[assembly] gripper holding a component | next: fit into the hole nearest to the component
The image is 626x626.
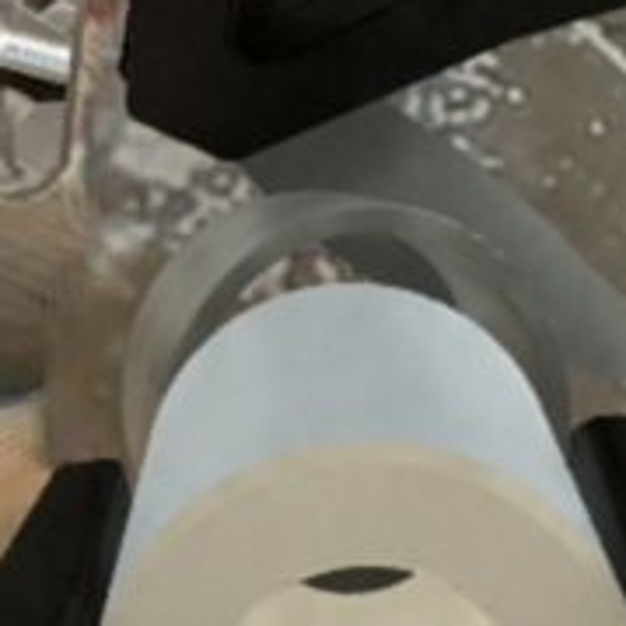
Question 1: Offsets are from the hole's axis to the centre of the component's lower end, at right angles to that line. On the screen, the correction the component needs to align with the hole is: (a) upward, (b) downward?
(a) upward

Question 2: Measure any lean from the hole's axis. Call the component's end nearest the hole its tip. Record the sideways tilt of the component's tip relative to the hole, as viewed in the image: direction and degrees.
Right, 14.8°

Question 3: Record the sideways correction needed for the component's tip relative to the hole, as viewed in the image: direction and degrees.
Left, 14.8°

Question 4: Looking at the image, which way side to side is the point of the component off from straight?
Right

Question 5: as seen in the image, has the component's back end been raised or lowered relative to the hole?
it's been lowered.

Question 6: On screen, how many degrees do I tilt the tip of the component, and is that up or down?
10.6°, down

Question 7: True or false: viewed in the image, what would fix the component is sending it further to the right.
True

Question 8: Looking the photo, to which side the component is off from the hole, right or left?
Left
